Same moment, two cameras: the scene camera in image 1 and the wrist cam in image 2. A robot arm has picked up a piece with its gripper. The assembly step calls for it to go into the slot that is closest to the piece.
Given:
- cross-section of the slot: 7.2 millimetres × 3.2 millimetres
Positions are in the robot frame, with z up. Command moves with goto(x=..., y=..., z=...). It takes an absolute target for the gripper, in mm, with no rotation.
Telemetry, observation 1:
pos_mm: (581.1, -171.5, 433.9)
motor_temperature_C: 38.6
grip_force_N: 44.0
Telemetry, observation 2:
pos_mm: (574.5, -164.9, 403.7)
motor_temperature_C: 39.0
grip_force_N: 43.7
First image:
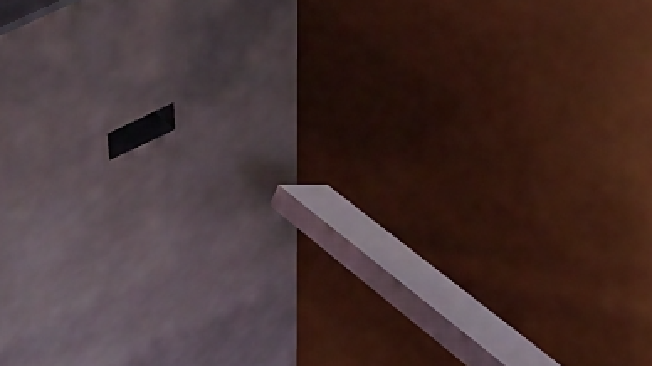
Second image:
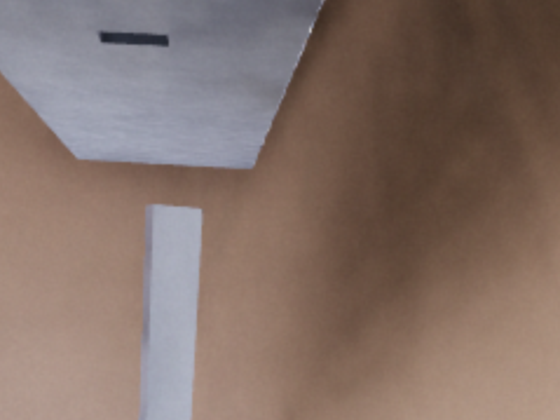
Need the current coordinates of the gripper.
(574.5, -164.9, 403.7)
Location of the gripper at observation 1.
(581.1, -171.5, 433.9)
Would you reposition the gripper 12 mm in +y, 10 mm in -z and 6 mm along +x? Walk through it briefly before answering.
Now at (574.5, -164.9, 403.7)
Move by (6.0, 12.0, -10.0)
x: 574.5 + 6.0 = 580.5
y: -164.9 + 12.0 = -152.9
z: 403.7 - 10.0 = 393.7
So: goto(x=580.5, y=-152.9, z=393.7)
